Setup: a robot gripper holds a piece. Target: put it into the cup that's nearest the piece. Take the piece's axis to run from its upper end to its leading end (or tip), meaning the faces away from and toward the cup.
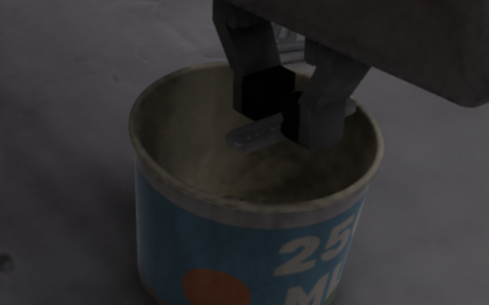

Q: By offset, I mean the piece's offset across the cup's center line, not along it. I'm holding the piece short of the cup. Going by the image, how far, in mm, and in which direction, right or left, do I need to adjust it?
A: 12.8 mm, left
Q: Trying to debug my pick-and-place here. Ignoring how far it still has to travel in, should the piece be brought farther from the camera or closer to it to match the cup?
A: Farther
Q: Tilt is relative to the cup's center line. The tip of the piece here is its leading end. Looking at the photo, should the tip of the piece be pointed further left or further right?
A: It should be pointed further left.
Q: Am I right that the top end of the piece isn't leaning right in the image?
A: Yes
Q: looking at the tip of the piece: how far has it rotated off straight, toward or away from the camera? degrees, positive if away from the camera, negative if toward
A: -8°
